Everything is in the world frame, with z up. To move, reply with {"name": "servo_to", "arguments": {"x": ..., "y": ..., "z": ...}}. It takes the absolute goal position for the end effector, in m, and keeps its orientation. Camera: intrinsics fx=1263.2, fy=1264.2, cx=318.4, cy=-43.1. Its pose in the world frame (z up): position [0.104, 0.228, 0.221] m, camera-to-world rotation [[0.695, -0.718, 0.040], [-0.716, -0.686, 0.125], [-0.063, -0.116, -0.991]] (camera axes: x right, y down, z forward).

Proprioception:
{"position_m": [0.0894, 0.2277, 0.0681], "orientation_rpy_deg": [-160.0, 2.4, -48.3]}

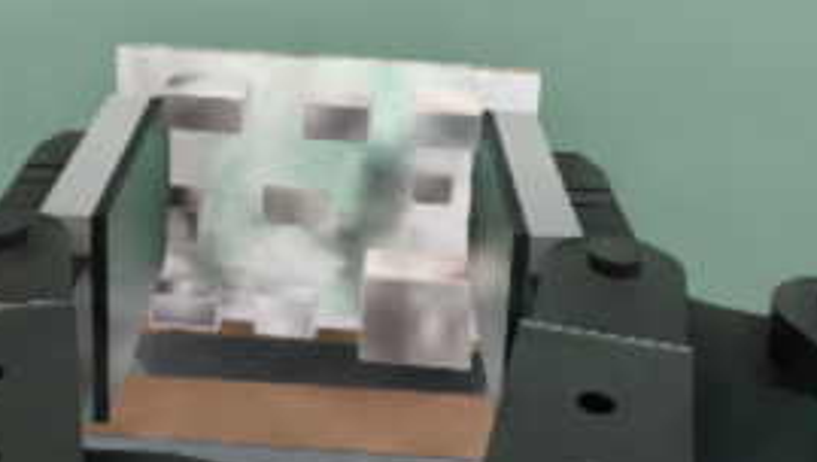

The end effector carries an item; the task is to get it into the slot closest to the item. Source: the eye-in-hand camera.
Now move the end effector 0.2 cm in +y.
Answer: {"name": "servo_to", "arguments": {"x": 0.0894, "y": 0.2297, "z": 0.0681}}
